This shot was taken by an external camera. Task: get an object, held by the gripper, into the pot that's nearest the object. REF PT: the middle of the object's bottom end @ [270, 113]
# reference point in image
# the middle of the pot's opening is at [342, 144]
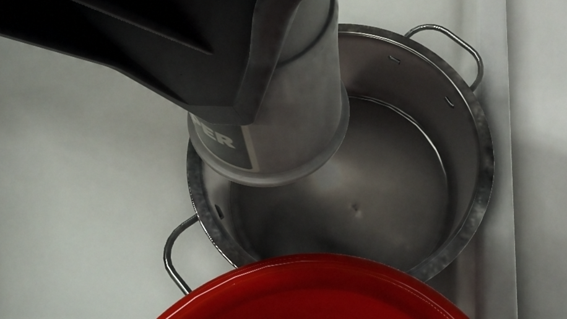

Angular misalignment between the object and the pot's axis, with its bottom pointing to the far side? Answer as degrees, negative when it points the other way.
0
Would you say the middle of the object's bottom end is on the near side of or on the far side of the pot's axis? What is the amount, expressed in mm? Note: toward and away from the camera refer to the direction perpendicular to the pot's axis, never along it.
3 mm to the far side
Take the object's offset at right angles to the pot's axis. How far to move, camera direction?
3 mm toward the camera.
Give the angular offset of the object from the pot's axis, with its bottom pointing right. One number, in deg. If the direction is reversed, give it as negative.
0
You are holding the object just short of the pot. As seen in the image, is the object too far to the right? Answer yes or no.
No
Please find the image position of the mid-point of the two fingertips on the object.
[269, 42]
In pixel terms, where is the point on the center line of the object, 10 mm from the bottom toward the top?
[266, 96]
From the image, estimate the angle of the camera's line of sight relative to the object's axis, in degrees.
29
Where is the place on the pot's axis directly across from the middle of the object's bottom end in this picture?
[343, 115]
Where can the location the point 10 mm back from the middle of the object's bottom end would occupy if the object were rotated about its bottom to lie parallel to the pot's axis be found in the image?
[266, 96]
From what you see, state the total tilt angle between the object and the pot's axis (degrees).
1
